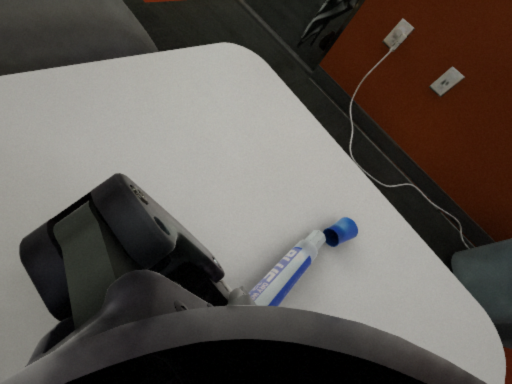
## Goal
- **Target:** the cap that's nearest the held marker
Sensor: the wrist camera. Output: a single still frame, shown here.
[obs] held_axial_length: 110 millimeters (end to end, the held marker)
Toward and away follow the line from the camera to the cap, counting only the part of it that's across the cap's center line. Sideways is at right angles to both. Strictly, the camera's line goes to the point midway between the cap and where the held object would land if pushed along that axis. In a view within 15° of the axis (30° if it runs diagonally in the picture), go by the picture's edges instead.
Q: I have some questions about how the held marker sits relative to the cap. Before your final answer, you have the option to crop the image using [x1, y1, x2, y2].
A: [250, 200, 350, 300]
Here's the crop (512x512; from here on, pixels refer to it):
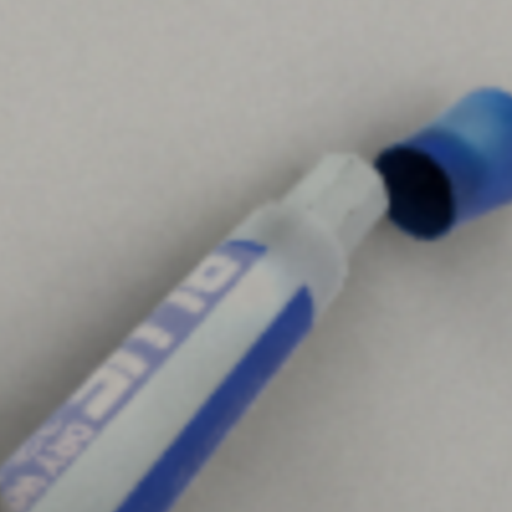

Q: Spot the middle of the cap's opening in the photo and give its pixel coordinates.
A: [413, 192]

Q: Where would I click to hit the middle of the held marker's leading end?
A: [349, 189]

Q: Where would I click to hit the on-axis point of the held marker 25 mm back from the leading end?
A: [276, 273]

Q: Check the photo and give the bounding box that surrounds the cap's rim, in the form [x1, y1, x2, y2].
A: [376, 148, 452, 236]

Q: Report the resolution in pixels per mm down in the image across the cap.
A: 6.7

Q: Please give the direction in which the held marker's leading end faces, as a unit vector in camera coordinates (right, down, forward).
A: [0.59, -0.35, 0.73]

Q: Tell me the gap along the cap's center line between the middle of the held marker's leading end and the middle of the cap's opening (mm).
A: 7.6

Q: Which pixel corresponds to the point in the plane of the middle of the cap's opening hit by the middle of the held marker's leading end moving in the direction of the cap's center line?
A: [380, 172]

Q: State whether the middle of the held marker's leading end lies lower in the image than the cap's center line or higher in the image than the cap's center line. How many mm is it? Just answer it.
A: 5.0 mm higher

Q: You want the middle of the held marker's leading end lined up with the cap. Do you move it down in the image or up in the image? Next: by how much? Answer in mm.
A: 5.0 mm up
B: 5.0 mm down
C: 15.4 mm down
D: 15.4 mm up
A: B

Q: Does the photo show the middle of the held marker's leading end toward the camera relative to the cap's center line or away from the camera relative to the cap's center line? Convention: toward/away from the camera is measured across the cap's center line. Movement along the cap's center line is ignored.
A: away

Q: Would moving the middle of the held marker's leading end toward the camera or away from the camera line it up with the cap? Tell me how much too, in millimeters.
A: 4.0 mm toward

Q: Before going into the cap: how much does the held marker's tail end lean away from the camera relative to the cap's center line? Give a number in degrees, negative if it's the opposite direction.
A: -9

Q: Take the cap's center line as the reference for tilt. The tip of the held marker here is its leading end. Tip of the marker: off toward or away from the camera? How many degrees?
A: Away, 9°

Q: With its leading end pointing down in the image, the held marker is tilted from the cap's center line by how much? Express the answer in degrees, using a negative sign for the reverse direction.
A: -12

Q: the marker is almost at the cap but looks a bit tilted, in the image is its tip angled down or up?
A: its tip is angled up.
